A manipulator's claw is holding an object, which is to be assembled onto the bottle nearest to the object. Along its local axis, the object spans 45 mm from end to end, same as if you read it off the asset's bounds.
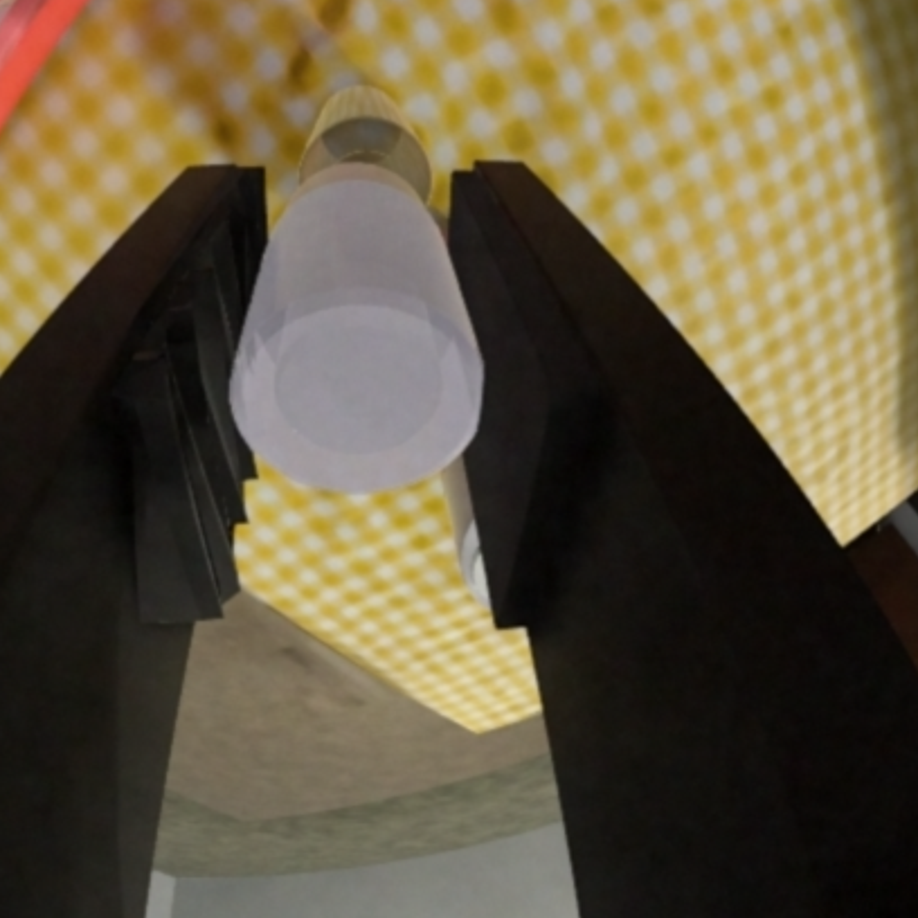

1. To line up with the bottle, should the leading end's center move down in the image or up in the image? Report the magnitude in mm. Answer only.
Down, 2.5 mm
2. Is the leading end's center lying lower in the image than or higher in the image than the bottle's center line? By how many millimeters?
Higher, 2.5 mm
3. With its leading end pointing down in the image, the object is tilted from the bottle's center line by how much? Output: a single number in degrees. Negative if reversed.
-2
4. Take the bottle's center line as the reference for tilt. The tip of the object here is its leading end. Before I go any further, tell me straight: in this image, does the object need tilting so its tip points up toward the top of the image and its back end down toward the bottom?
No
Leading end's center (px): [355, 234]
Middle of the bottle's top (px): [366, 193]
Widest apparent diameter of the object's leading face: 147 px
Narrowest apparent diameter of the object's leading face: 136 px
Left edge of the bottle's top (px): [323, 193]
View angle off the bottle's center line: 15°
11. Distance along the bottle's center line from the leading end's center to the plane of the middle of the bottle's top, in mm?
Unclear from nearly end-on: probably 32 to 46 mm. A look from the side would settle it.
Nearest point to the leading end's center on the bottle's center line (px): [370, 248]
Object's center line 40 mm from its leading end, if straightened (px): [357, 366]
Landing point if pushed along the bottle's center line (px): [354, 181]
